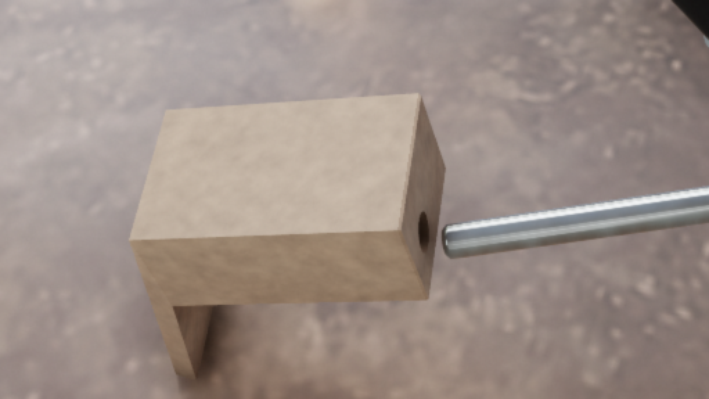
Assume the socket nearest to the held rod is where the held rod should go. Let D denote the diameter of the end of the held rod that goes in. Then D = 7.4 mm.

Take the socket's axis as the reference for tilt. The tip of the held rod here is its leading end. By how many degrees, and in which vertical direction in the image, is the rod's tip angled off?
6.2° down
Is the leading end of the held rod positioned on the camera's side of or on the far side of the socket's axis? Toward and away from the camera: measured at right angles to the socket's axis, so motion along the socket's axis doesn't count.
far side
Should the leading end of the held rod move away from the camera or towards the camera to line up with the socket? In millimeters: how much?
4.7 mm towards
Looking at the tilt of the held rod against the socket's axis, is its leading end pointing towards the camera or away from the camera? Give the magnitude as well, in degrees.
4.7 degrees towards
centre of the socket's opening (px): [423, 232]
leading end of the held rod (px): [444, 242]
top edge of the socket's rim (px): [423, 211]
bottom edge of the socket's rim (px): [424, 253]
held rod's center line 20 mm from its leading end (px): [539, 228]
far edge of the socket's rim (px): [429, 232]
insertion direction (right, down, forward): [-0.96, 0.04, 0.29]
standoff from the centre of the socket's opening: 3.1 mm
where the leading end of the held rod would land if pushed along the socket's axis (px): [429, 243]
